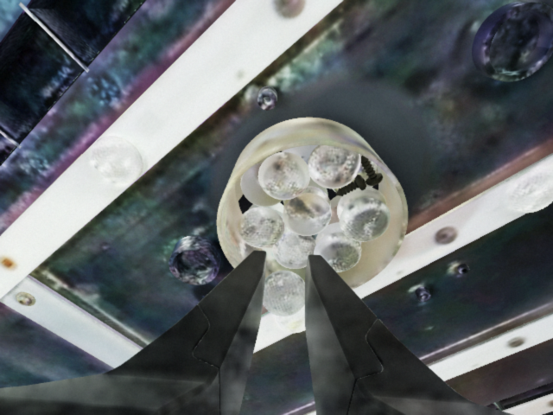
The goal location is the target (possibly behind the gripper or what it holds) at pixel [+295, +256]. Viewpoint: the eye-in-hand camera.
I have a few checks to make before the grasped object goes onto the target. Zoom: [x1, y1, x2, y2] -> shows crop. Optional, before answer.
[230, 220, 350, 340]
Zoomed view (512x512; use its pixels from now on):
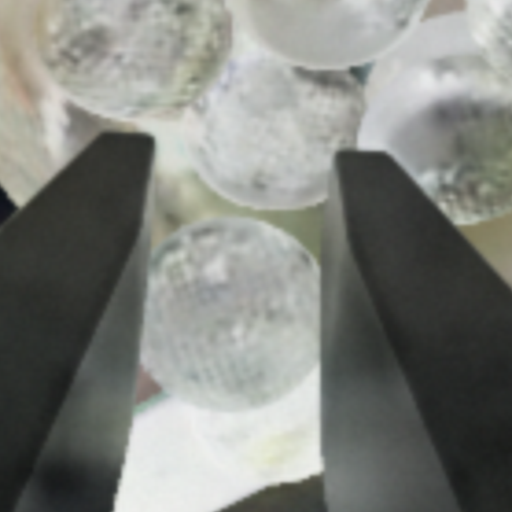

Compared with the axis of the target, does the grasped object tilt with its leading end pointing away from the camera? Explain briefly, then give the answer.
If it were straight, the grasped object would be seen about 46° from end-on
It's seen about 24° from end-on
Its back end leans 46 - 24 = 22° toward the camera, so its leading end points away from the camera
Answer: Yes

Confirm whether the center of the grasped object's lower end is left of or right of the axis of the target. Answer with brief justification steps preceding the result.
Leading end at (229, 309), target at (280, 158)
Gap along the axis ≈ 8.2 mm
Pushed straight on, it lands at (228, 236)
Its miss has a component of 55.0 px left
Scale that way ≈ 12.38 px/mm
Offset = 55.0 / 12.38 = 4.4 mm
Answer: Left

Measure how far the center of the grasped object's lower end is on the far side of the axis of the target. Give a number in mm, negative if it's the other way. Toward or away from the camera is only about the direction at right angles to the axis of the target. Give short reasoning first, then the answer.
Leading end at (229, 309), target at (280, 158)
Gap along the axis ≈ 8.2 mm
Pushed straight on, it lands at (228, 236)
Its miss has a component of 76.8 px away from the camera
Scale that way ≈ 9.43 px/mm
Offset = 76.8 / 9.43 = 8.1 mm
Answer: 8.1

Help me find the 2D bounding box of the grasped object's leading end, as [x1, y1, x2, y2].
[128, 212, 331, 404]

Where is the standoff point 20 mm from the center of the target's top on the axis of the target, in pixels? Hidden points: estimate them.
(292, 350)

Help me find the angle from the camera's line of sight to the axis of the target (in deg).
40

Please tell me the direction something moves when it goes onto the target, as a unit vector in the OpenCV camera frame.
[0.01, -0.52, 0.85]

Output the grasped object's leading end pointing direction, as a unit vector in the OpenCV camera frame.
[0.01, -0.17, 0.99]
